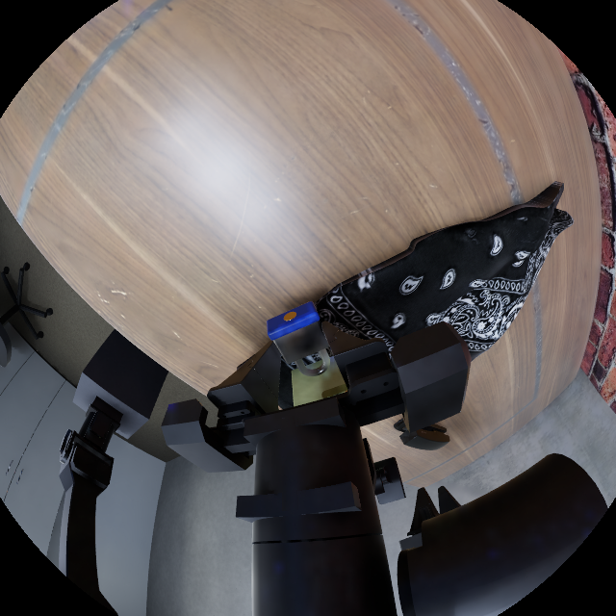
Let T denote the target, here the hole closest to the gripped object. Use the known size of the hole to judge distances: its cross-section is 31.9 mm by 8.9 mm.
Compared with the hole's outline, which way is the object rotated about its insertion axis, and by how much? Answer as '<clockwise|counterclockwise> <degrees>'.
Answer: counterclockwise 5.7
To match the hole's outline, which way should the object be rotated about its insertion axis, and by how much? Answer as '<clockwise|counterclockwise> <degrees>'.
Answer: clockwise 5.7
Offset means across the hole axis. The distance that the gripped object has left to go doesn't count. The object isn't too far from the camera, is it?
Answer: Yes, it is.
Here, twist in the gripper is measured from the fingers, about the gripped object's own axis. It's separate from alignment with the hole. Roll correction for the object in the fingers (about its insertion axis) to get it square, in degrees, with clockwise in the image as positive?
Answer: 8.0°
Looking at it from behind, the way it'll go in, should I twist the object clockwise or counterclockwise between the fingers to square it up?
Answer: clockwise
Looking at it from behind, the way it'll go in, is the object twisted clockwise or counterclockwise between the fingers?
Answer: counterclockwise
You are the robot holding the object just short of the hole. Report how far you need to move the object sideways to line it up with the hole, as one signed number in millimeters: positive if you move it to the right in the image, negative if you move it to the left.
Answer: +8 mm
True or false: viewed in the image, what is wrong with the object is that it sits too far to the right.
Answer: False
